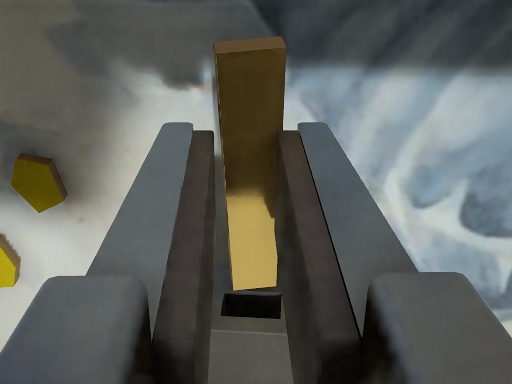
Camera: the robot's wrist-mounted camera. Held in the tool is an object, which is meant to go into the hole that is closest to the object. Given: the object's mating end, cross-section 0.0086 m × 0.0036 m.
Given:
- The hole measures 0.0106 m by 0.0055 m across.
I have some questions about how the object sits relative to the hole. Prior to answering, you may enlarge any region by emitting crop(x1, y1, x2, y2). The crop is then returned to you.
crop(130, 110, 340, 320)
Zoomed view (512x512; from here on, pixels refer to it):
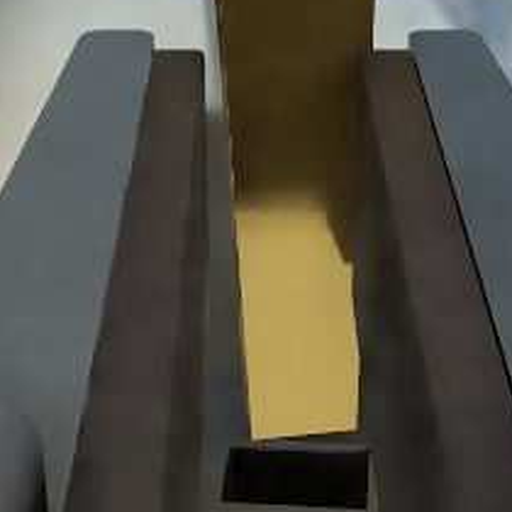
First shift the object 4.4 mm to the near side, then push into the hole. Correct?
No. Tilt the object's tail end 8 deg to the near side, pivoting on its leading end. Twist it 14 deg clockwise, as seen from its tail end. Then make that move, and slide it straight in.
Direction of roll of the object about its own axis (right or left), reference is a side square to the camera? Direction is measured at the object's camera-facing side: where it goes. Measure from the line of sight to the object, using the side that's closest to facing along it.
Right
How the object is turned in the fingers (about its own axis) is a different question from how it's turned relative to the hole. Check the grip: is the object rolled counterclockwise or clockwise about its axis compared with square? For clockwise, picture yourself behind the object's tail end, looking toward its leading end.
Counterclockwise
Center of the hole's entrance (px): (296, 473)
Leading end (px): (300, 418)
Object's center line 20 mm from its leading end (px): (298, 210)
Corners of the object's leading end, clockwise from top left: (245, 407), (347, 394), (356, 429), (252, 443)
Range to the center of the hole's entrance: 10.7 cm
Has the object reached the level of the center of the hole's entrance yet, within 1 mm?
Yes
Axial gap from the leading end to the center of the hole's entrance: 0.6 mm
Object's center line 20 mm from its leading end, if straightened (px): (295, 240)
